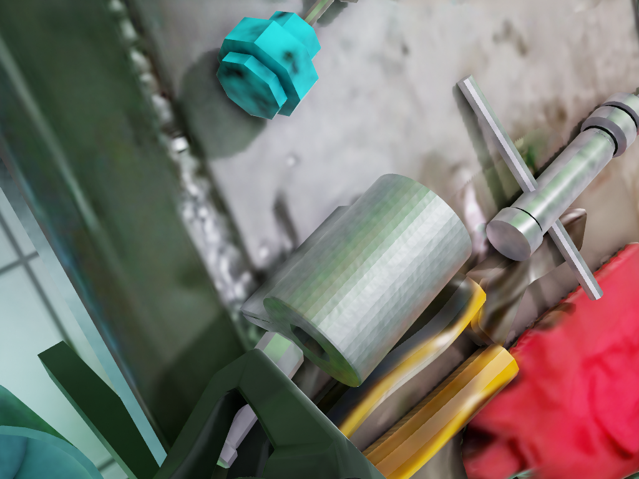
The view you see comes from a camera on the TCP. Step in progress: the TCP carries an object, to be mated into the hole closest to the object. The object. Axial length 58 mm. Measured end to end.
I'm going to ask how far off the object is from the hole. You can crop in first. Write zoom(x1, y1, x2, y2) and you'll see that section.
zoom(160, 250, 360, 450)
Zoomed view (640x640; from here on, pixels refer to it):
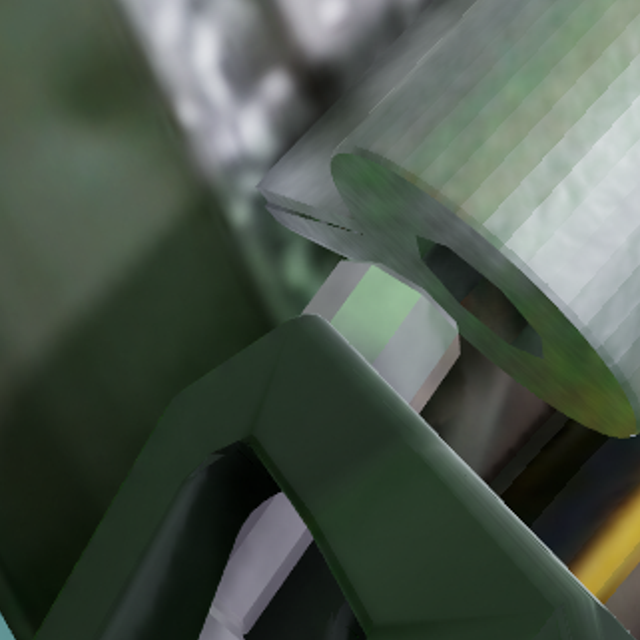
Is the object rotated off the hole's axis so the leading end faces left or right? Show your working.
Leading end at (405, 300)
20 mm back along its center line: (260, 503)
If it were straight, that would be at (234, 487)
The difference has a component of 30.3 px right
At about 12.88 px/mm, that's 30.3 / 12.88 = 2.4 mm
Its tail end leans asin(2.4 / 20) = 7° that way, so its leading end points left
Answer: left
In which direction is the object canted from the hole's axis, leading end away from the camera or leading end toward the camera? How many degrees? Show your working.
If it were straight, the object would be seen about 79° from end-on
It's seen about 73° from end-on
Its tail end leans 79 - 73 = 6° toward the camera, so its leading end points away from the camera
Answer: 6 degrees away
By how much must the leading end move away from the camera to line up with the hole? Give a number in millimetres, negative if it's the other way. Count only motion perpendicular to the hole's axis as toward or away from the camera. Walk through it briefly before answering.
Leading end at (405, 300), hole at (479, 297)
Gap along the axis ≈ 5.3 mm
Pushed straight in, it lands at (448, 253)
Its miss has a component of 11.1 px toward the camera
Scale that way ≈ 2.63 px/mm
Offset = 11.1 / 2.63 = 4.2 mm
Answer: 4.2
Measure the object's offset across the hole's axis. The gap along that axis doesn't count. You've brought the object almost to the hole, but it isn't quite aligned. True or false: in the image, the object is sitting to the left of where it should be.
True
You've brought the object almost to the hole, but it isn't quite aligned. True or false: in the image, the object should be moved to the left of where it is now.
False
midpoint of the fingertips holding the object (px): (305, 418)
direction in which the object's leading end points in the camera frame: [0.54, -0.72, 0.43]
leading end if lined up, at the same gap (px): (437, 344)
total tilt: 9 degrees
